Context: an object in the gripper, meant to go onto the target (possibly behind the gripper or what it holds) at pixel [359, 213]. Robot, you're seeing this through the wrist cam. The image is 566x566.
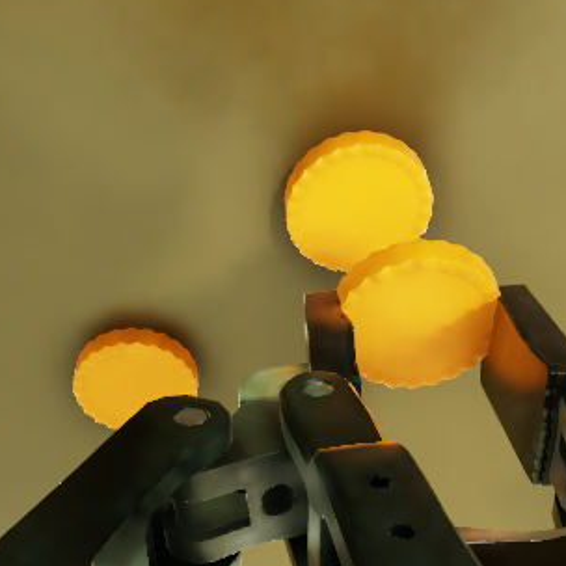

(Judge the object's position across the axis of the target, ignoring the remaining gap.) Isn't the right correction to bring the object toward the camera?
Yes

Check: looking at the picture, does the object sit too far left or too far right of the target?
Too far right

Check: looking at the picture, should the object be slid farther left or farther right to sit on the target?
Farther left

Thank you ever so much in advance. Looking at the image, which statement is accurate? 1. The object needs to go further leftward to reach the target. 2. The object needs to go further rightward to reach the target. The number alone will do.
1
